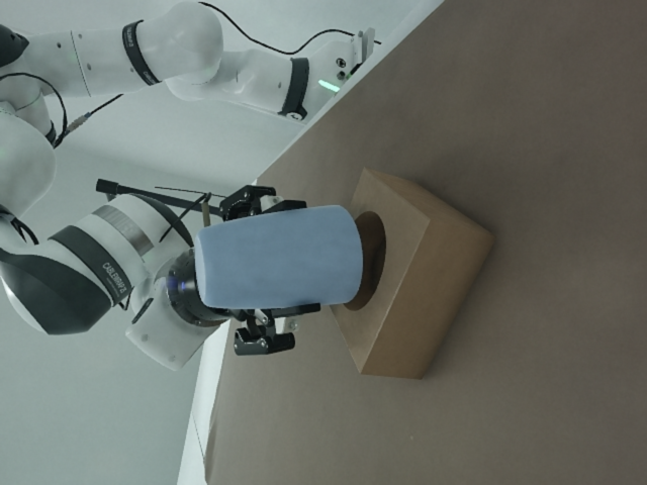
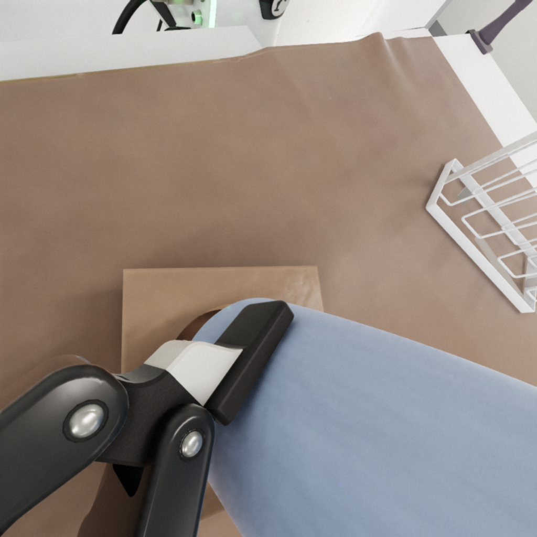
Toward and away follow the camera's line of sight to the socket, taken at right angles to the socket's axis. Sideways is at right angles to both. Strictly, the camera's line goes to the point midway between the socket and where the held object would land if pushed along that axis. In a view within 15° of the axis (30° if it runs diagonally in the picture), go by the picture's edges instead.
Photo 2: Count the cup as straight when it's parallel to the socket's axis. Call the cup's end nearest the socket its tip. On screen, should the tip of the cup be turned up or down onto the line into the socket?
down

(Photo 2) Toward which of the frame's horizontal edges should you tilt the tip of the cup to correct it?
Toward the bottom edge

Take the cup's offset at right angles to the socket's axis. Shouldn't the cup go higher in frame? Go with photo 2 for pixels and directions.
No

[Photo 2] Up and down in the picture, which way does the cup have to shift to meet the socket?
Down

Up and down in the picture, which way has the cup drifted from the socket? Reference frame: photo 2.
Up

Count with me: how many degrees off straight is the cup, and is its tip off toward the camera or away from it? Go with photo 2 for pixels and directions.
16 degrees, toward the camera.
